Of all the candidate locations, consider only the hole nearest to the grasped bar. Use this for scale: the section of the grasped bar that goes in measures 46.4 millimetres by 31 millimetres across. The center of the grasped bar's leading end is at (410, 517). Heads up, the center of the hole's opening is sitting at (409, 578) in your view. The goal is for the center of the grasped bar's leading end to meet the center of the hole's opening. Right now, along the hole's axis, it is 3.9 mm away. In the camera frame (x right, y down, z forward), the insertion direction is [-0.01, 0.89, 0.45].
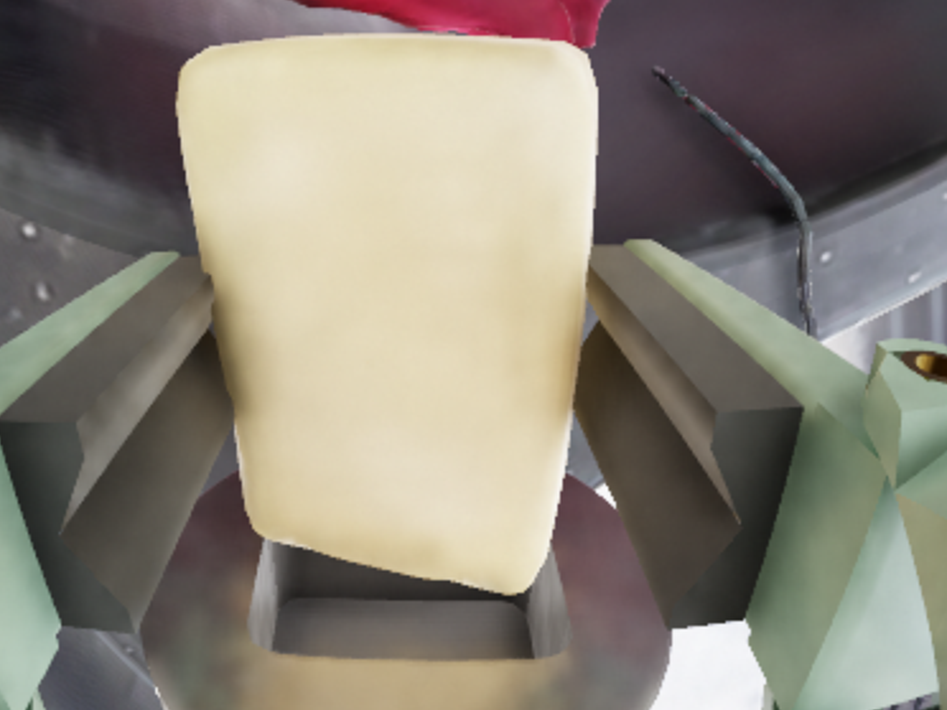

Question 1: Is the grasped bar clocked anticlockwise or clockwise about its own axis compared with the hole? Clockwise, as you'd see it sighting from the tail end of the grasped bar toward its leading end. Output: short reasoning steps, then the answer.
Across its leading end, its midline runs from (290, 492) to (541, 541)
Matched to the hole, that would run from (279, 518) to (541, 513)
So it's rolled about 19° clockwise
Answer: clockwise
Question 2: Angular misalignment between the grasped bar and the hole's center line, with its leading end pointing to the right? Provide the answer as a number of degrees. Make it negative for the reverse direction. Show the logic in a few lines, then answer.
Leading end at (410, 517)
50 mm back along its center line: (405, 213)
If it were straight, that would be at (426, 213)
The difference has a component of 20.9 px to the left
At about 7.92 px/mm, that's 20.9 / 7.92 = 2.6 mm
Its tail end leans asin(2.6 / 50) = 3° that way, so its leading end points to the right
Answer: 3
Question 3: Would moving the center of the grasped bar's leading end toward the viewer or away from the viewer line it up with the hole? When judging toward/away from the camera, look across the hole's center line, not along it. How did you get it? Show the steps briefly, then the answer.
Leading end at (410, 517), hole at (409, 578)
Gap along the axis ≈ 3.9 mm
Pushed straight in, it lands at (409, 535)
Its miss has a component of 43.4 px away from the viewer
Scale that way ≈ 4.37 px/mm
Offset = 43.4 / 4.37 = 9.9 mm
Answer: toward
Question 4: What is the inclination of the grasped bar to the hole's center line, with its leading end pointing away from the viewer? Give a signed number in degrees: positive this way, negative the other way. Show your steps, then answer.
If it were straight, the grasped bar would be seen about 48° from end-on
It's seen about 49° from end-on
Its tail end leans 49 - 48 = 1° away from the viewer, so its leading end points toward the viewer
Answer: -1
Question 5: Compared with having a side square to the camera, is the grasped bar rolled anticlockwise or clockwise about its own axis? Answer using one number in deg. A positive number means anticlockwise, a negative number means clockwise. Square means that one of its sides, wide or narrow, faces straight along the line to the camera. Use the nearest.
-18
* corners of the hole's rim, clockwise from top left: (271, 506), (543, 512), (578, 657), (239, 652)
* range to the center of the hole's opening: 11.0 cm
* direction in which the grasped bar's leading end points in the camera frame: [0.04, 0.89, 0.45]
